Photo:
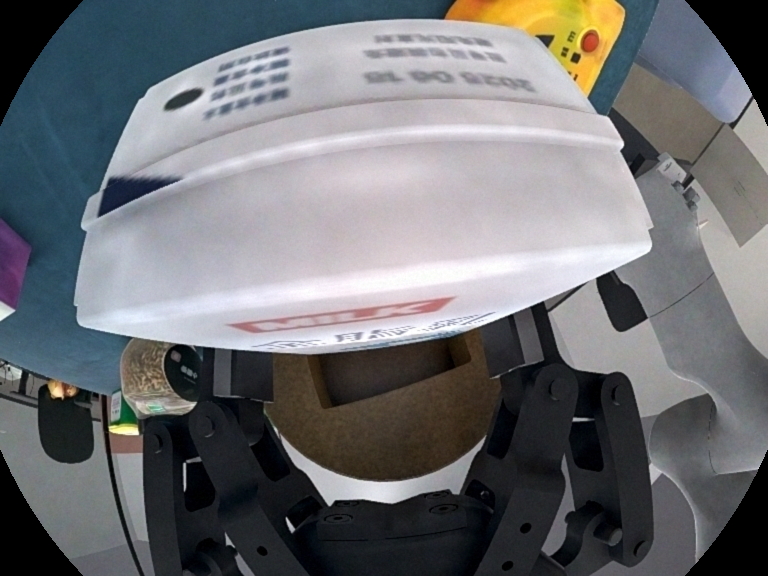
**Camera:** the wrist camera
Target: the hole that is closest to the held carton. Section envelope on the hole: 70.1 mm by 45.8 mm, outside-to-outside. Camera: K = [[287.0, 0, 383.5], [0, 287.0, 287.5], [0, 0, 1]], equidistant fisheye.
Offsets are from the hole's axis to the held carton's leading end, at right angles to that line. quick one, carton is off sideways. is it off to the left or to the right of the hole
to the left

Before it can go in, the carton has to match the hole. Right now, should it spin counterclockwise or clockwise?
counterclockwise

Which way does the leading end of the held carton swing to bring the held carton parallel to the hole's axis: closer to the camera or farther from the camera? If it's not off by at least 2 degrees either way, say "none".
closer

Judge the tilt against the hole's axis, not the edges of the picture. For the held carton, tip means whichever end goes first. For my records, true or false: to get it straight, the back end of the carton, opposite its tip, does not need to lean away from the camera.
False

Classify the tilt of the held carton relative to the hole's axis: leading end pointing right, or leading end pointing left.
right

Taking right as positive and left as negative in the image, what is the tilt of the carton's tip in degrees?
1.8°

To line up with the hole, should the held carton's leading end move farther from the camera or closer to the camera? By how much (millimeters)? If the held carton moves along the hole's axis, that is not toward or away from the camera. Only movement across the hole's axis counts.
closer, 15.7 mm

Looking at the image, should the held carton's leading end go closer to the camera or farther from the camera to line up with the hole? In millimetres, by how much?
closer, 15.7 mm

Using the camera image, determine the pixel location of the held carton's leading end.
(374, 302)

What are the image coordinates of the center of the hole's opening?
(383, 339)

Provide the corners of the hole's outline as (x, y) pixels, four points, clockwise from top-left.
(297, 314), (437, 274), (474, 362), (320, 411)

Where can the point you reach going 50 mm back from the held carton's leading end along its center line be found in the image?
(364, 268)

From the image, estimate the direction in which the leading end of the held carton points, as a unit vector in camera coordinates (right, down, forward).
[0.02, 0.23, 0.97]

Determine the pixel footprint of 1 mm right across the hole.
2.3

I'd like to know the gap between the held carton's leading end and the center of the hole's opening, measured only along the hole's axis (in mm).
5.3 mm

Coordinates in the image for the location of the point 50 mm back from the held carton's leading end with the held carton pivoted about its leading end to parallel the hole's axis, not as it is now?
(368, 235)

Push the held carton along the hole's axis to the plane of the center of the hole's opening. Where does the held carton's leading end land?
(374, 307)

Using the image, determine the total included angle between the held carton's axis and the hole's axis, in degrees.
12.3 degrees

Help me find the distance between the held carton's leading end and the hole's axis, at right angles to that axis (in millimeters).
16.0 mm
